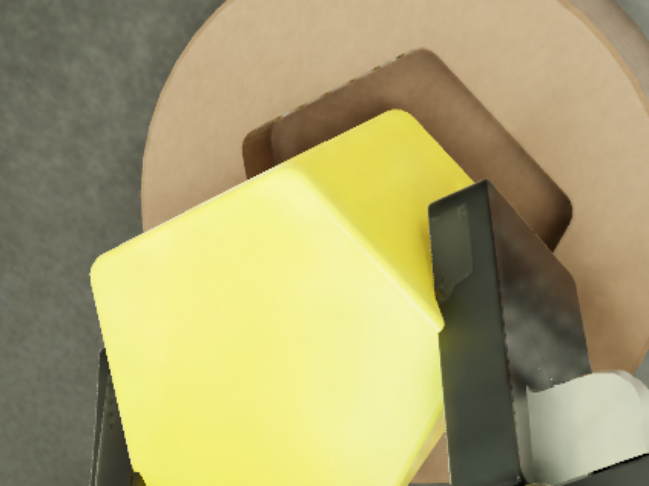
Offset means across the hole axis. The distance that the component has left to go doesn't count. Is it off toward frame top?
No
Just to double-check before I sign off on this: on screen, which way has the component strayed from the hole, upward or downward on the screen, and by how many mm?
Downward, 3.9 mm
